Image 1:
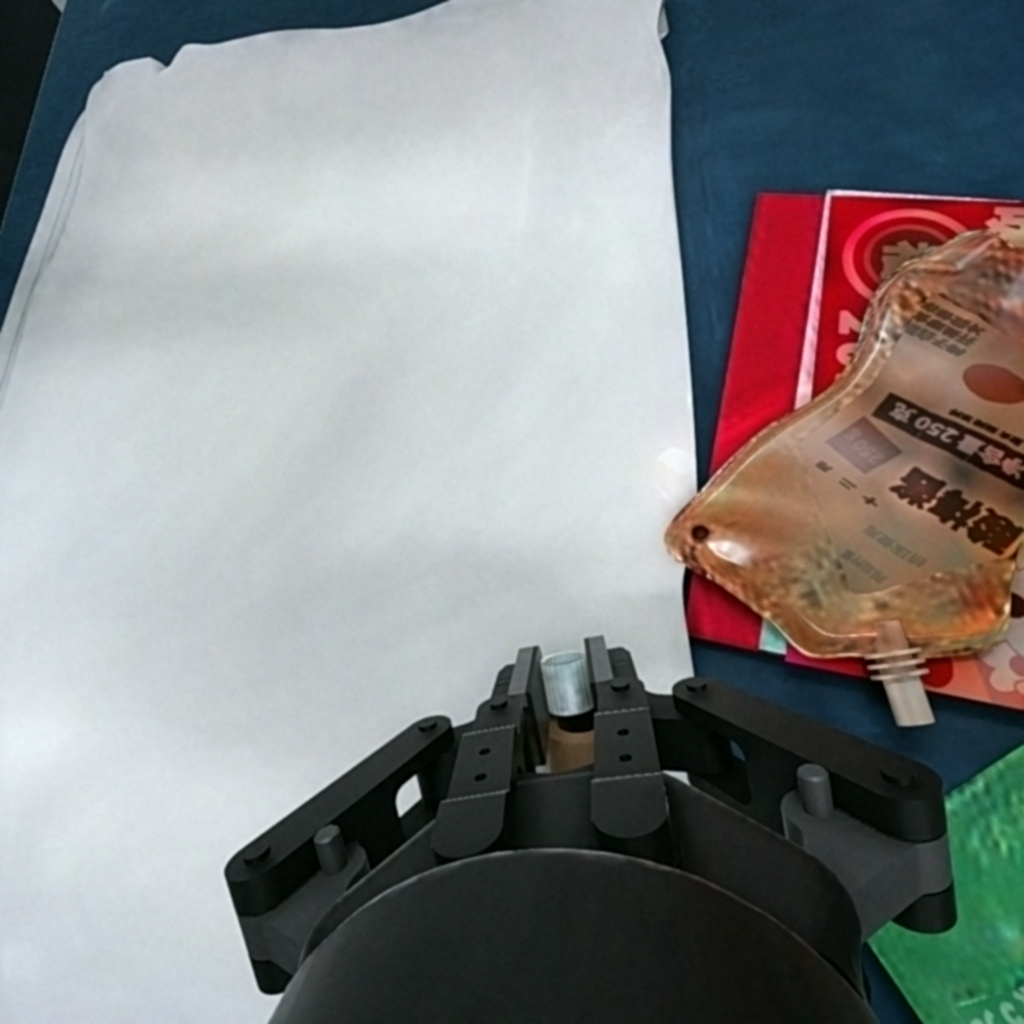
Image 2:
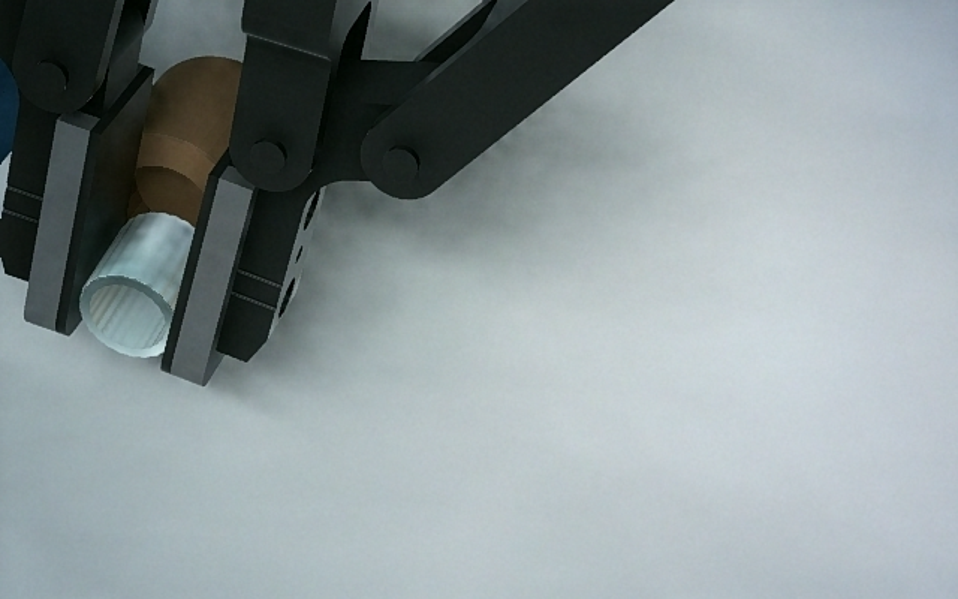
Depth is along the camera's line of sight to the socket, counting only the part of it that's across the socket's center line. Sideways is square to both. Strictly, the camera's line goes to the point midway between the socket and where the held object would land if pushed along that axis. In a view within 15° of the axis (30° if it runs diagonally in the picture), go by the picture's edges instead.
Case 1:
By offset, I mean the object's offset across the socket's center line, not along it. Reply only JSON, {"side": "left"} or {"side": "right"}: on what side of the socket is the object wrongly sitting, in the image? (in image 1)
{"side": "left"}
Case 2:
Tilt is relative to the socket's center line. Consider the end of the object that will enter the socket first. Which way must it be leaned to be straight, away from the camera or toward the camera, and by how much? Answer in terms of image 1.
Away from the camera, 8°
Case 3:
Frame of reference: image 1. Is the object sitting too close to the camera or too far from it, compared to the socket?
Too far
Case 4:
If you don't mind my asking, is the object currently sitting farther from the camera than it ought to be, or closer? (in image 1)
farther
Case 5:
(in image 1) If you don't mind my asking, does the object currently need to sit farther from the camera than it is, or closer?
closer
